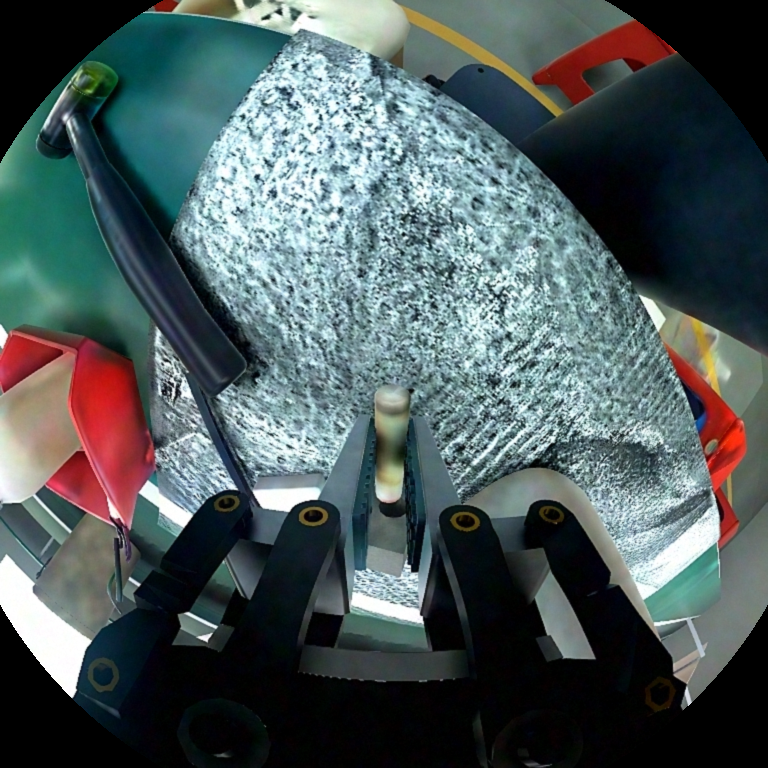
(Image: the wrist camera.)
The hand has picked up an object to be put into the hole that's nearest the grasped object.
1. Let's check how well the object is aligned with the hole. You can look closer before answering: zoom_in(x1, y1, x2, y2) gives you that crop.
zoom_in(320, 390, 470, 540)
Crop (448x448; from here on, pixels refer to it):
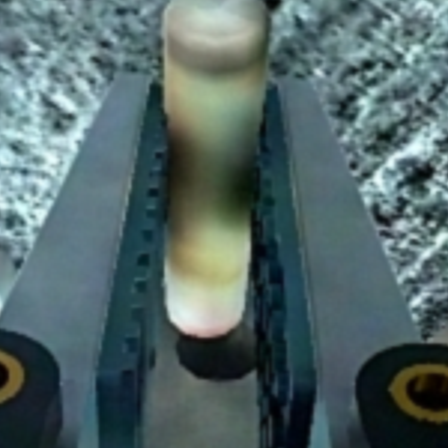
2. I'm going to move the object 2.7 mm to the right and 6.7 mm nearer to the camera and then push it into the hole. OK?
No. Swing the object's rear end 8° further from the camera, pivoting on its leading end. Then make that move, and push it straight in.
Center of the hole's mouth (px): (219, 348)
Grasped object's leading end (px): (205, 309)
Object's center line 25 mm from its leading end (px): (209, 212)
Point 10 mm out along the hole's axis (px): (222, 307)
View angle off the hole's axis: 40°
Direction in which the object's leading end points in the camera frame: [-0.01, 0.81, 0.58]
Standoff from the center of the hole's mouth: 1.9 mm
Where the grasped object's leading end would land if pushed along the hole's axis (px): (204, 317)
